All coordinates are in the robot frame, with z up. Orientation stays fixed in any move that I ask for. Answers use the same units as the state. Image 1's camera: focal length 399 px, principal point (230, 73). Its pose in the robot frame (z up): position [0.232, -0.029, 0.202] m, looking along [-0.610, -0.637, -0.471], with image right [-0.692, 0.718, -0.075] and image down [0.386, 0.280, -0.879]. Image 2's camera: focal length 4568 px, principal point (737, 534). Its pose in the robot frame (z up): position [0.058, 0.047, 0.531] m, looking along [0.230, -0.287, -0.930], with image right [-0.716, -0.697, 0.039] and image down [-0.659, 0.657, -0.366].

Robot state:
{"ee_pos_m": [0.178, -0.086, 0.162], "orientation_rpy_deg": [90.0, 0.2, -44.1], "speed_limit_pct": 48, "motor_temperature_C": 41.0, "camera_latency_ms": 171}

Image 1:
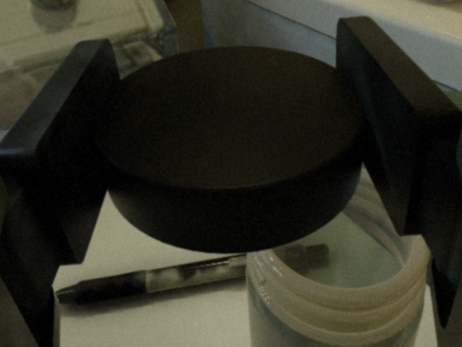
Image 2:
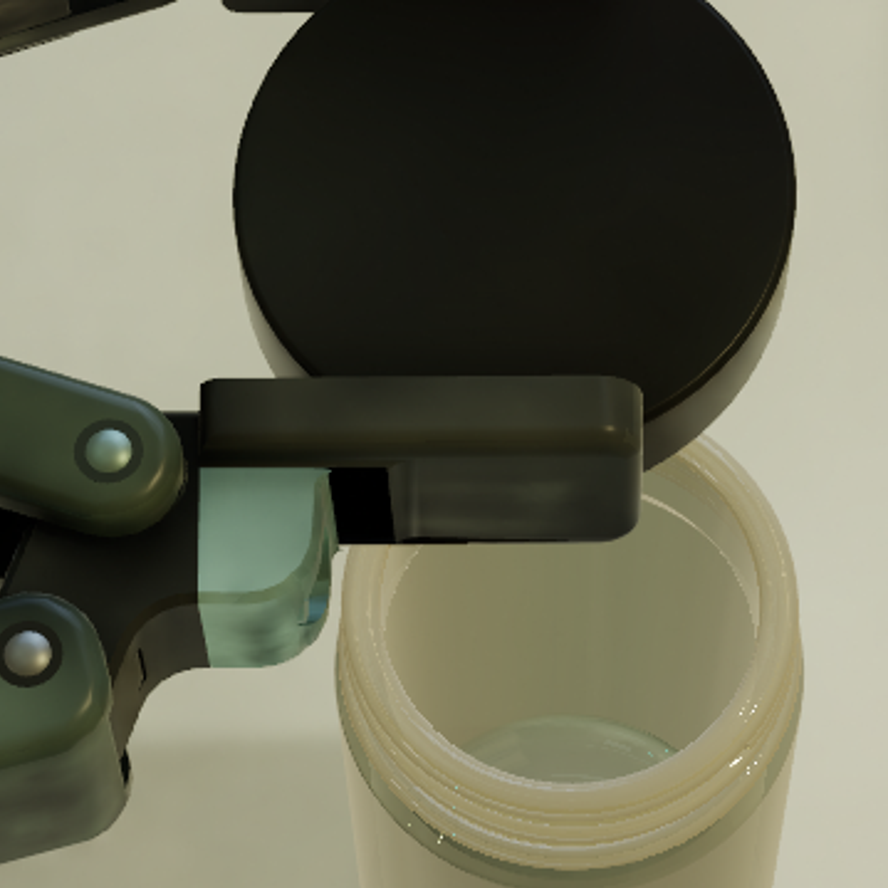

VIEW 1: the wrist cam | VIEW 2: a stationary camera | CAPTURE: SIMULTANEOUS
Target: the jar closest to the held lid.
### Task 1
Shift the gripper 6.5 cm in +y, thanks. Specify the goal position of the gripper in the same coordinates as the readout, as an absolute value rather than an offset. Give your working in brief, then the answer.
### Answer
Now at [0.178, -0.086, 0.162]
Move by [0.000, 0.065, 0.000]
x: 0.178 + 0.000 = 0.178
y: -0.086 + 0.065 = -0.021
z: 0.162 + 0.000 = 0.162
Answer: [0.178, -0.021, 0.162]

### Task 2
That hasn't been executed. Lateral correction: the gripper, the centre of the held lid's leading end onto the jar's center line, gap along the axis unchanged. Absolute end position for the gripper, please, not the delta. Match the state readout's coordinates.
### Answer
[0.157, -0.073, 0.162]
